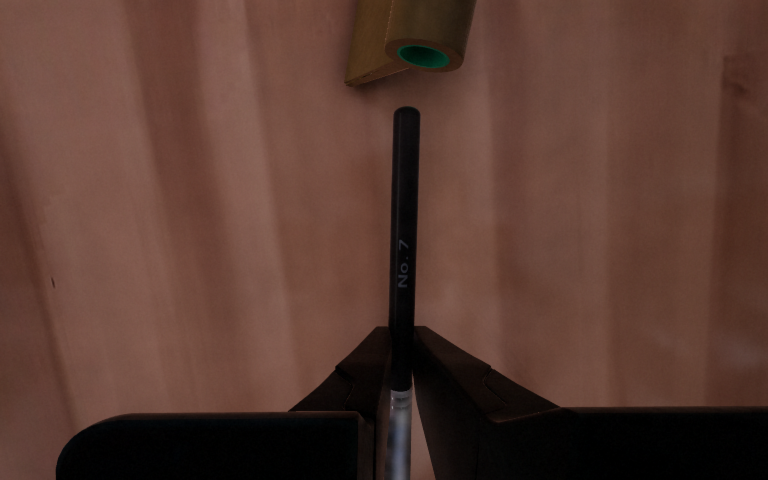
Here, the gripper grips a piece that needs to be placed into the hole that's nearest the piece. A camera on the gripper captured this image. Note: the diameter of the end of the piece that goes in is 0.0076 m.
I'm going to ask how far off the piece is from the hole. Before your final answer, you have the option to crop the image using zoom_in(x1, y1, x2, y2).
zoom_in(290, 0, 530, 240)
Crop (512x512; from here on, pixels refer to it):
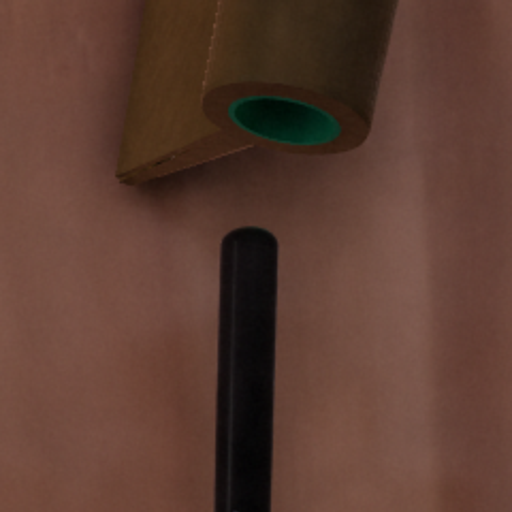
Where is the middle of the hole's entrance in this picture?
[284, 122]
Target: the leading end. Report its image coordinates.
[249, 226]
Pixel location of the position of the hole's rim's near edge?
[288, 101]
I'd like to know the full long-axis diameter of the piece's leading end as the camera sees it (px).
57
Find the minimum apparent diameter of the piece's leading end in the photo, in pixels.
9
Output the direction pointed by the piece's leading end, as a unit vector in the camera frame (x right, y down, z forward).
[0.01, -0.98, -0.22]
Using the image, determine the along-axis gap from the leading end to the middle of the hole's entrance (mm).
12.3
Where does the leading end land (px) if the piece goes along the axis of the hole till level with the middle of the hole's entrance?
[271, 120]
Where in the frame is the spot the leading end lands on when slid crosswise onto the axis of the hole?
[262, 228]
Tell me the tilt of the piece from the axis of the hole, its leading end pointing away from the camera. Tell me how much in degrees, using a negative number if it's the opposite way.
-4.4
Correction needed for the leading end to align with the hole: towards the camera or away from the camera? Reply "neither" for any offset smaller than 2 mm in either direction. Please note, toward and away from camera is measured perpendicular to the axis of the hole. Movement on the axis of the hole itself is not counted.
neither
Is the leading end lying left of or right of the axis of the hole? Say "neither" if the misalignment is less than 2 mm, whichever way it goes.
neither
